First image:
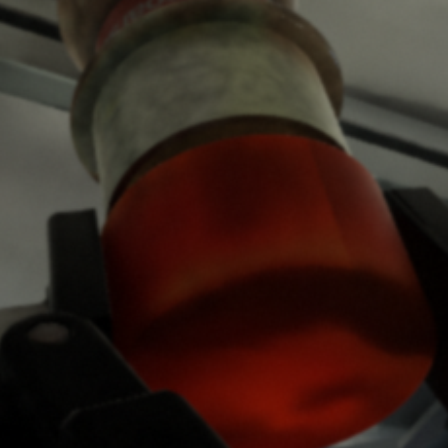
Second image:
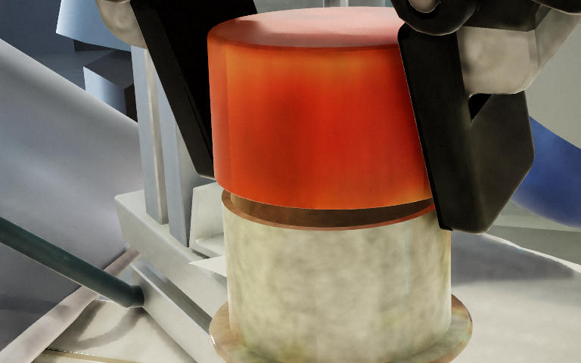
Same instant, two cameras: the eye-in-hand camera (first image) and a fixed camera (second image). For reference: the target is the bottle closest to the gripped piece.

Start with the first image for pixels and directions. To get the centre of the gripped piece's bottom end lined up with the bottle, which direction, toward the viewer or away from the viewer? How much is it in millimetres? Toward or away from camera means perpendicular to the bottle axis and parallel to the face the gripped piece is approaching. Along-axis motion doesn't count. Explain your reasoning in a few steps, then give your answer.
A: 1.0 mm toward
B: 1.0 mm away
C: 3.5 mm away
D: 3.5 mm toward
The first image: leading end at (240, 241), bottle at (233, 214)
The second image: leading end at (342, 171), bottle at (335, 190)
Let g be the gap along the axis, d the offset away from the first image's camera, and s the offset to the right in the first image
s ≈ 0.0 mm
In the first image it looks 4.0 mm out along the axis: 0.71 g + 0.71 d = 4.0
In the second image it looks 3.1 mm out along the axis: 0.95 g + 0.3 d + 0.12 s = 3.1
Solving: g = 2.2 mm, d = 3.5 mm
Answer: D
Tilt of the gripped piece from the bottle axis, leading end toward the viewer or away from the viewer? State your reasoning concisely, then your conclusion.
If it were straight, the gripped piece would be seen about 46° from end-on
It's seen about 48° from end-on
Its rear end leans 48 - 46 = 2° away from the viewer, so its leading end points toward the viewer
Answer: toward
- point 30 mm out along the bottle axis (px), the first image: (276, 375)
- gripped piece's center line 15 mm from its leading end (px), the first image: (261, 319)
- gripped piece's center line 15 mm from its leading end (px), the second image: (340, 83)
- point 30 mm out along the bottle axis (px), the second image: (329, 10)
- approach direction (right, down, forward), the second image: [0.04, 0.95, 0.31]
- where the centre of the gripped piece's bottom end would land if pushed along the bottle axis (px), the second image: (342, 183)
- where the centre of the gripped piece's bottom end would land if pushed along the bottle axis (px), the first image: (237, 230)
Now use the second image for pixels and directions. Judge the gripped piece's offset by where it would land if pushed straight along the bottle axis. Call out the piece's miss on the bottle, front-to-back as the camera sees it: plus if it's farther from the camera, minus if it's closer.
+3.3 mm
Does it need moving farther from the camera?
No.
